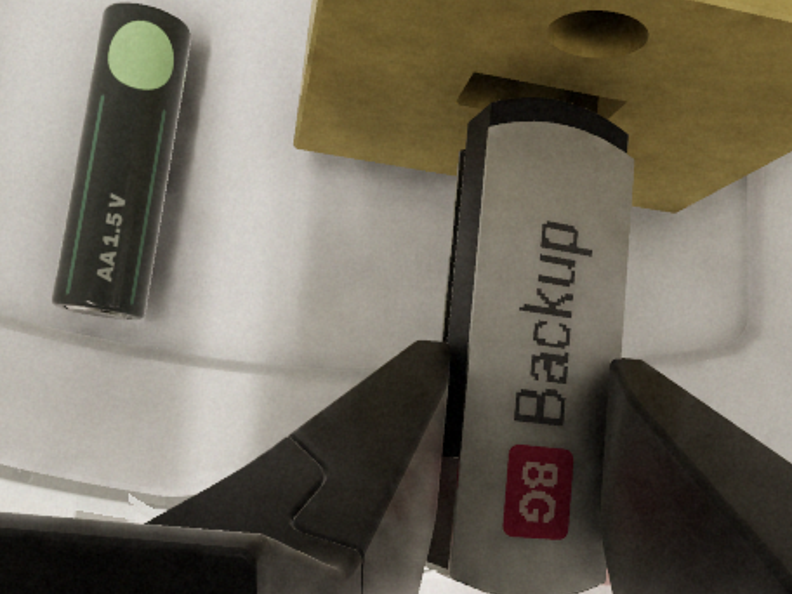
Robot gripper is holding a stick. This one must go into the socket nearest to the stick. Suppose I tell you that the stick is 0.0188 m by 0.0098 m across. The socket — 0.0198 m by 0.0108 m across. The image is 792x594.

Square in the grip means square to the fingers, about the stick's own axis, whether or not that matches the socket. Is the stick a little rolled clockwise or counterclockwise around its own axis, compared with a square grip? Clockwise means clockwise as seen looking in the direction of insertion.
clockwise

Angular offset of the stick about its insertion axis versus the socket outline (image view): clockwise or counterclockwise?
clockwise

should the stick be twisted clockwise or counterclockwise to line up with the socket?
counterclockwise

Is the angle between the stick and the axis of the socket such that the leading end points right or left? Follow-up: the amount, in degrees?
left, 1°

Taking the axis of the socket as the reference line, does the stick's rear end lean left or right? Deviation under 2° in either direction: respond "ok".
ok

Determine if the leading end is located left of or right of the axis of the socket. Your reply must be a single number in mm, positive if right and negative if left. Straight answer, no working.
1.4

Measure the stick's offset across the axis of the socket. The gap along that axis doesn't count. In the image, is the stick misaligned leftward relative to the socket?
No

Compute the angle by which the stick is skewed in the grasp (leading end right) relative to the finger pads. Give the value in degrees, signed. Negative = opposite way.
0

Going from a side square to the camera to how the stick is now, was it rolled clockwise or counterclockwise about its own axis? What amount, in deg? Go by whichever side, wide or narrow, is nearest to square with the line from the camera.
clockwise, 25°

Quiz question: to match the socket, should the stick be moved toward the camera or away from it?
Away from it
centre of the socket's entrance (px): [538, 102]
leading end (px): [549, 111]
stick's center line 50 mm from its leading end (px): [516, 529]
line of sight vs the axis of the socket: 68°
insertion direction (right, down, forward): [0.10, -0.99, 0.13]
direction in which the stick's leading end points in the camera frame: [0.09, -0.99, 0.13]
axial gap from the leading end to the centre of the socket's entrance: 3.2 mm
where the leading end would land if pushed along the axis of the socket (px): [551, 86]
